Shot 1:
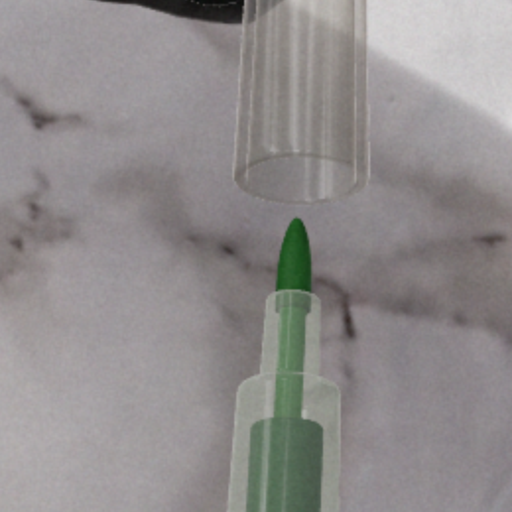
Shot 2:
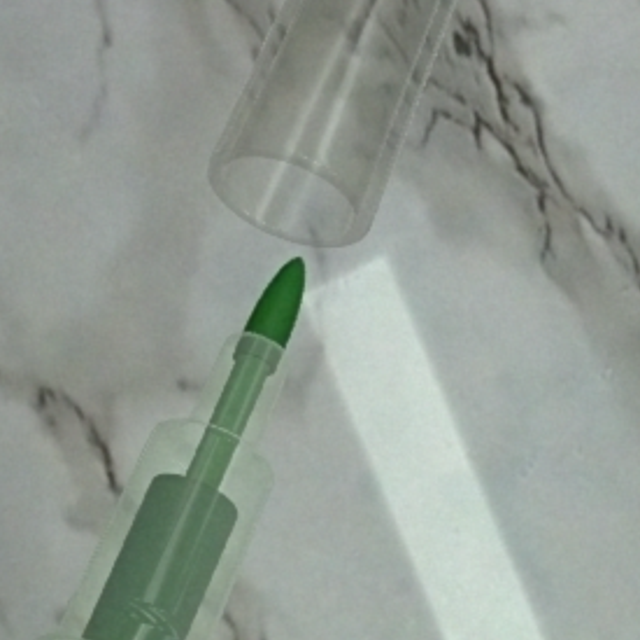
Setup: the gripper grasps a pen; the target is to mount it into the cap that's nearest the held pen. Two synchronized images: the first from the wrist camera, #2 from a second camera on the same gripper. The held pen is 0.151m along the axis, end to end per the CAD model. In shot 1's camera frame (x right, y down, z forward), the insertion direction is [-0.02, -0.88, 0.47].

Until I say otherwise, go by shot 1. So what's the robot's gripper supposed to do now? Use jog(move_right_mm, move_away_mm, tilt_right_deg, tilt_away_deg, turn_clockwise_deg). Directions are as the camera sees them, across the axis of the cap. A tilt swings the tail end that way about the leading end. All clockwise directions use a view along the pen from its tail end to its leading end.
jog(0.2, 3.2, 1, 0, 0)

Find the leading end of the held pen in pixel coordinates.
(297, 217)

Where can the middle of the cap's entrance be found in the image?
(301, 179)

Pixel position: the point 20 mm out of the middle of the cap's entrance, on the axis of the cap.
(295, 435)

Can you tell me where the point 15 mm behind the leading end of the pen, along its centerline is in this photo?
(287, 413)

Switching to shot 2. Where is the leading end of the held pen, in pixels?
(300, 257)

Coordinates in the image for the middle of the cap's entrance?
(287, 199)

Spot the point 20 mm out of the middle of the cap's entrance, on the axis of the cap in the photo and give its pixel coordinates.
(163, 492)

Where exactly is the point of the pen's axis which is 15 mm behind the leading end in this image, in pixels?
(202, 481)

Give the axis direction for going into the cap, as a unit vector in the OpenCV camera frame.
[0.39, -0.87, 0.30]

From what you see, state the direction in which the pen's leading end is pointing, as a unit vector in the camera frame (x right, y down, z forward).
[0.40, -0.86, 0.32]

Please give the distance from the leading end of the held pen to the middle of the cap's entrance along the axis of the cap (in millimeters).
4.4 mm

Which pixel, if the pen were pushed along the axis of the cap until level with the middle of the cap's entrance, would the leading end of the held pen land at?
(326, 194)

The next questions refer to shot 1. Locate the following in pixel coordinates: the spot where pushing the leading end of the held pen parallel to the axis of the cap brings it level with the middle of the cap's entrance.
(298, 163)

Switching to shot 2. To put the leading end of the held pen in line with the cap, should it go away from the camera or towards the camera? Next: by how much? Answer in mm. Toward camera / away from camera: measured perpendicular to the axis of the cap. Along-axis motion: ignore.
Away, 2.4 mm

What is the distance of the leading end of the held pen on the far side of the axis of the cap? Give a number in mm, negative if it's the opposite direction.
-2.4
